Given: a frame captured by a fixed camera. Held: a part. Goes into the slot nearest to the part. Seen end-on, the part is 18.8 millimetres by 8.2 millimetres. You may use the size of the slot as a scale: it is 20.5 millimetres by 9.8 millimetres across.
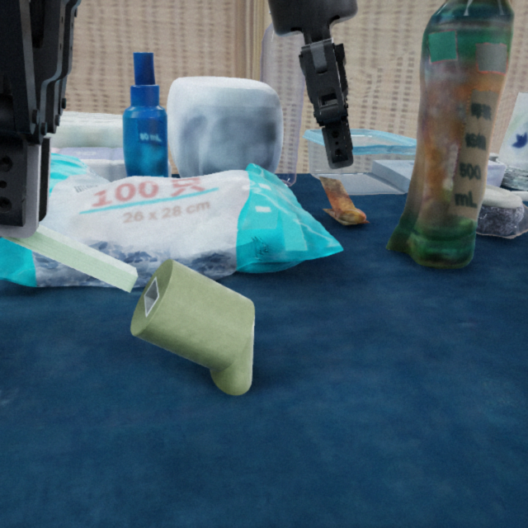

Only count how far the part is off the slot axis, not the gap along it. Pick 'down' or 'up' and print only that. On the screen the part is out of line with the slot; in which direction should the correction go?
down
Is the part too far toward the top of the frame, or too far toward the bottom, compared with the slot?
Too far toward the top
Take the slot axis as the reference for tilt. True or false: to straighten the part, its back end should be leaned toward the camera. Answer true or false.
true
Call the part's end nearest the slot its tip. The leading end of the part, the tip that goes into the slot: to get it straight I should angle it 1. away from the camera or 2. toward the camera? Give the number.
1
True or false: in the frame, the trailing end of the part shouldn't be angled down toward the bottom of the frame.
True
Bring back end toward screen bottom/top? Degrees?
Toward screen top, 2°
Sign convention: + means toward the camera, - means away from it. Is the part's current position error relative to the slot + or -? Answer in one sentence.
The error is -.
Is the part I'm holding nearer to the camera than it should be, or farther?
It's farther than it should be.
